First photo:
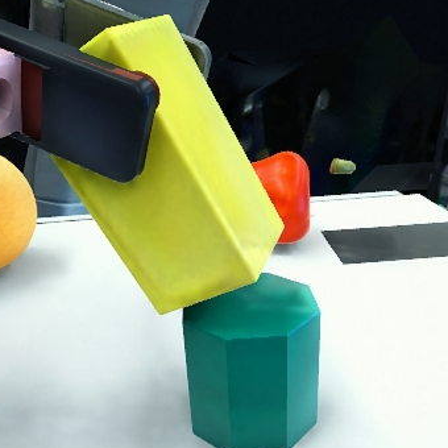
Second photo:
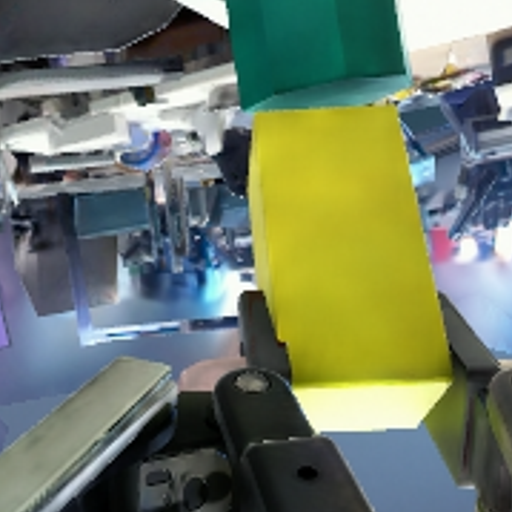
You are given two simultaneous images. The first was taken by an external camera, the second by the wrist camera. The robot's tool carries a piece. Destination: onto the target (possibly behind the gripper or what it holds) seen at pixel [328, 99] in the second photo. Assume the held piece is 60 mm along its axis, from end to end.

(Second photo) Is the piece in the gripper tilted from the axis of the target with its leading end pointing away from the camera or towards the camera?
Away

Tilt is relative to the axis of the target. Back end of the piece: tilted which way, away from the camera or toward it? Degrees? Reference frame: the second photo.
Toward the camera, 27°

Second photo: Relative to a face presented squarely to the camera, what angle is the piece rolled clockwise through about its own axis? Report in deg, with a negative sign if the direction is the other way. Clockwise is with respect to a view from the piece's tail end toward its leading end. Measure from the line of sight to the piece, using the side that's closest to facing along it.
12

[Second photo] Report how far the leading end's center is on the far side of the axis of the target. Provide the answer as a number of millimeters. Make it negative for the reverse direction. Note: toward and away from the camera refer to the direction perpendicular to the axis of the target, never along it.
-6

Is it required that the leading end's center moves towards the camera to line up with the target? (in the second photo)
No

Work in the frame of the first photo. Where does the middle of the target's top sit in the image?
(249, 300)

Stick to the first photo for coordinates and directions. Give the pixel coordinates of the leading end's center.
(224, 270)

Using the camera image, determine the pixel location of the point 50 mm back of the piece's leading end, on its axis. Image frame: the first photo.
(117, 94)

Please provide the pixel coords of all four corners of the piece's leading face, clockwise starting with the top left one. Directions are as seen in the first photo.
(200, 261), (286, 226), (258, 282), (159, 317)

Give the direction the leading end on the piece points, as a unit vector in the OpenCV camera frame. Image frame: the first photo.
[0.49, 0.81, 0.33]

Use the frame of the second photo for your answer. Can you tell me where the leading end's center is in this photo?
(316, 148)

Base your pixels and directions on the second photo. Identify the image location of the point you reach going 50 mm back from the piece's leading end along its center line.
(348, 360)

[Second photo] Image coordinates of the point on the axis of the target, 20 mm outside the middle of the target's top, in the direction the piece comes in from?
(341, 185)

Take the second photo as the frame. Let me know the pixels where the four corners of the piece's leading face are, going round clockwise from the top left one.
(253, 109), (397, 102), (371, 181), (246, 187)

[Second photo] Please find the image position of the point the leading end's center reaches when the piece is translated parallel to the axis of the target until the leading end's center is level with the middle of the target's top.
(308, 98)

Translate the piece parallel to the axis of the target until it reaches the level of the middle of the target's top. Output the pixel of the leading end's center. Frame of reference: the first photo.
(226, 307)
